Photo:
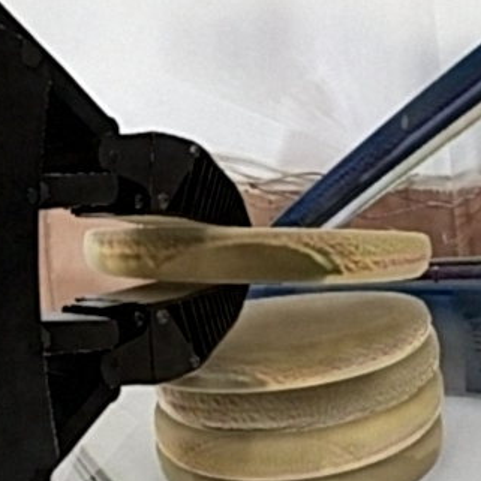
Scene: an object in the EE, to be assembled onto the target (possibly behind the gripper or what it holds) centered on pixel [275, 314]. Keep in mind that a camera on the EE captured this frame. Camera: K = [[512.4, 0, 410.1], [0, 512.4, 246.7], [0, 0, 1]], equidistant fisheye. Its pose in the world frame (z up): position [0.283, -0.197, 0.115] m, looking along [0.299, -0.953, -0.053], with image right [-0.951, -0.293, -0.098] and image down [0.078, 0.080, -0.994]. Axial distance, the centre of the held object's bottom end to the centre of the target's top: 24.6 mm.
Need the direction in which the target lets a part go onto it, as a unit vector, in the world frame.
[0.00, 0.00, -1.00]

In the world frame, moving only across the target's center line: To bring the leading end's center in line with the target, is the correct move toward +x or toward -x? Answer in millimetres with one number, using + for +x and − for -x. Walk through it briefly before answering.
Move to the right ≈ 8.0 mm, along [-0.83, -0.56, 0.00]
Move away from the viewer ≈ 24.8 mm, along [0.56, -0.83, 0.00]
x: 8.0 × -0.83 + 24.8 × 0.56 = 7.2 mm
Answer: 7.2

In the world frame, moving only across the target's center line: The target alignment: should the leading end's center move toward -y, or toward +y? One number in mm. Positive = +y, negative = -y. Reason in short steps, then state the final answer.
Move to the right ≈ 8.0 mm, along [-0.83, -0.56, 0.00]
Move away from the viewer ≈ 24.8 mm, along [0.56, -0.83, 0.00]
y: 8.0 × -0.56 + 24.8 × -0.83 = -25.1 mm
Answer: -25.1

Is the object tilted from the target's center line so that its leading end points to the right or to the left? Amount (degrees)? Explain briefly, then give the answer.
Leading end at (252, 270)
10 mm back along its center line: (252, 247)
If it were straight, that would be at (250, 247)
The difference has a component of 2.7 px to the right
At about 2.27 px/mm, that's 2.7 / 2.27 = 1.2 mm
Its top leans asin(1.2 / 10) = 7° that way, so its leading end points to the left
Answer: 7 deg left

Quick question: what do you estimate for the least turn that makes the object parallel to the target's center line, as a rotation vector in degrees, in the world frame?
[-4, 6, 0]

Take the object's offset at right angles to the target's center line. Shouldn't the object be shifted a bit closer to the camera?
No

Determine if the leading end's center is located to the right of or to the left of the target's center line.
left

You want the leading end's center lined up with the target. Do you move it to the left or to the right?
right

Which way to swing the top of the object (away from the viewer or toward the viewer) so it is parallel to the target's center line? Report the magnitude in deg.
0 deg
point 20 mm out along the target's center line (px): (270, 274)
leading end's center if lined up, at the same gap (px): (269, 264)
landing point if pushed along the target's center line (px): (259, 325)
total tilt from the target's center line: 7 deg
